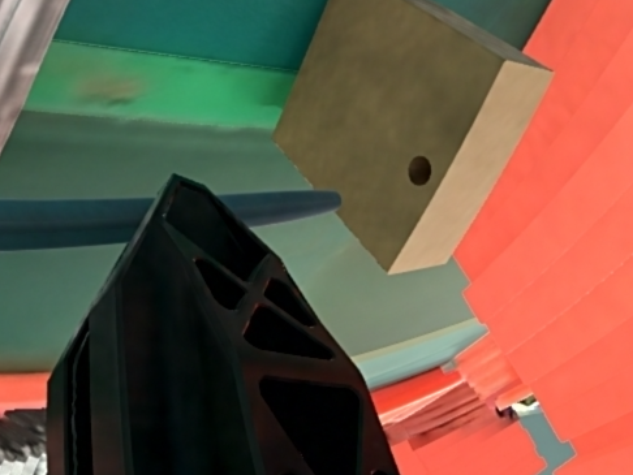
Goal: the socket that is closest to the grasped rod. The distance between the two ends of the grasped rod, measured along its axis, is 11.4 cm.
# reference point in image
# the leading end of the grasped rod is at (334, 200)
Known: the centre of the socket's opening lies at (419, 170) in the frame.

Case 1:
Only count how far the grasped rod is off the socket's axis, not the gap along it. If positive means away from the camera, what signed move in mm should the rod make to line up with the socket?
+0.9 mm
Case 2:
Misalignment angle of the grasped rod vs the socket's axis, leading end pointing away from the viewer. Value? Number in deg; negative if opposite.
+20
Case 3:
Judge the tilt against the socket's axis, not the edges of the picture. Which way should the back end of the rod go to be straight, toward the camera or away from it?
Away from the camera, by 20°.
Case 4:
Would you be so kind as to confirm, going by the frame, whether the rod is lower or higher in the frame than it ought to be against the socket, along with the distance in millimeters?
Lower, 7.1 mm
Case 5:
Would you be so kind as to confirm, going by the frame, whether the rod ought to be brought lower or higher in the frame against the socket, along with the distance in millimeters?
Higher, 7.1 mm
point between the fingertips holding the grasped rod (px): (153, 208)
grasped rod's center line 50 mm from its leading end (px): (186, 216)
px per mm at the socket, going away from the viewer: 2.8
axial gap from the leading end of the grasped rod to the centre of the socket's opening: 32.6 mm
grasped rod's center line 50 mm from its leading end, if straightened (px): (132, 200)
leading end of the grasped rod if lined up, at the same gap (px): (331, 171)
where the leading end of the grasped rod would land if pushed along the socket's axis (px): (422, 196)
